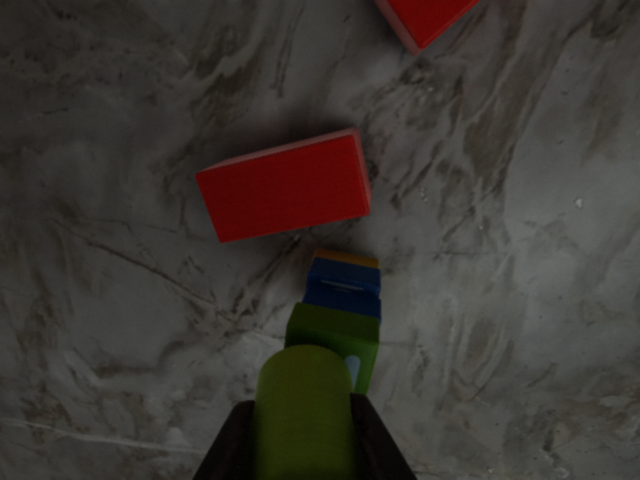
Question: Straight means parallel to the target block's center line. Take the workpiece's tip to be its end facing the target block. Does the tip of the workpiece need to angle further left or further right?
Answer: Further right
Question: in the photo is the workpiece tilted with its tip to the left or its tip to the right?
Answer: left
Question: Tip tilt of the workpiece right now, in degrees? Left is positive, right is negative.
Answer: +11°
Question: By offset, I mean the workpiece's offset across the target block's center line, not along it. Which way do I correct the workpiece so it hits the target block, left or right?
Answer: right
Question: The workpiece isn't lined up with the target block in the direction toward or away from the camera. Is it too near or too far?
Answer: Too far
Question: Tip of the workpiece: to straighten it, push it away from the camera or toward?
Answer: Toward
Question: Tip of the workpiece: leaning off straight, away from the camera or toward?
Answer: Away
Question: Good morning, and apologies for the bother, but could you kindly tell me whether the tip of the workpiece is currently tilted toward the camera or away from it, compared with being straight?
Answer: Away
